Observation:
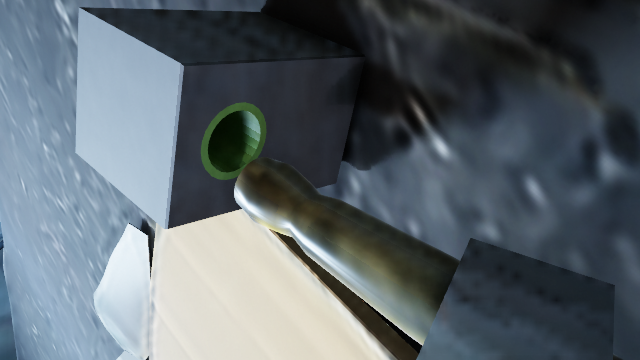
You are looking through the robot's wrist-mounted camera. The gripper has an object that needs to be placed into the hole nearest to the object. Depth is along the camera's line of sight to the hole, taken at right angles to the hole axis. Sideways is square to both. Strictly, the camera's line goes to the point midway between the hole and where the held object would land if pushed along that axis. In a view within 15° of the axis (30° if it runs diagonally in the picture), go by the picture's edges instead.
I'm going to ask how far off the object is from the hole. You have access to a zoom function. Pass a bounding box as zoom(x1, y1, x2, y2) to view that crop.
zoom(140, 20, 460, 340)
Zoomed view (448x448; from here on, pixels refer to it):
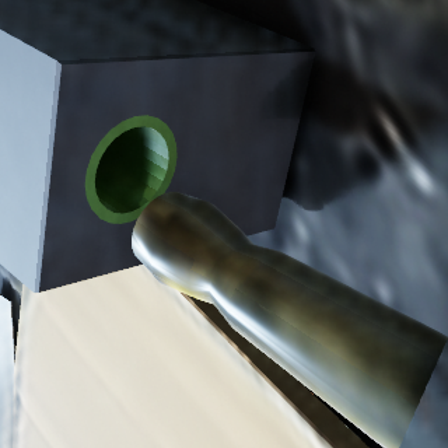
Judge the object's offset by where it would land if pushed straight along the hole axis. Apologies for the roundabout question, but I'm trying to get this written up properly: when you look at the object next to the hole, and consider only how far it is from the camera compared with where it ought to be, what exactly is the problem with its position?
It's too close to the camera
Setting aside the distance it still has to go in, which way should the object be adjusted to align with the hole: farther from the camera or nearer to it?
Farther
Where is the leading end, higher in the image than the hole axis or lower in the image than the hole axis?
Lower
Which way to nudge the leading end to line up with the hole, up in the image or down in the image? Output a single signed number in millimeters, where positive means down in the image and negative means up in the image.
-3.9
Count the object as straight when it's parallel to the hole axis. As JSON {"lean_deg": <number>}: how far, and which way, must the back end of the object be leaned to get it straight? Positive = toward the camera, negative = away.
{"lean_deg": 4.0}
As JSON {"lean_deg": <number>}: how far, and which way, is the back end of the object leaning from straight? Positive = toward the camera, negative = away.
{"lean_deg": -4.0}
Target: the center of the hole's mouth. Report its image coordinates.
(133, 170)
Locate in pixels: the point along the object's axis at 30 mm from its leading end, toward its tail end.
(347, 350)
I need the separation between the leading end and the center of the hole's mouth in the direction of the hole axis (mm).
9.9 mm
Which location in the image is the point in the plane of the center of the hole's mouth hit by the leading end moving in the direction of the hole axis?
(101, 187)
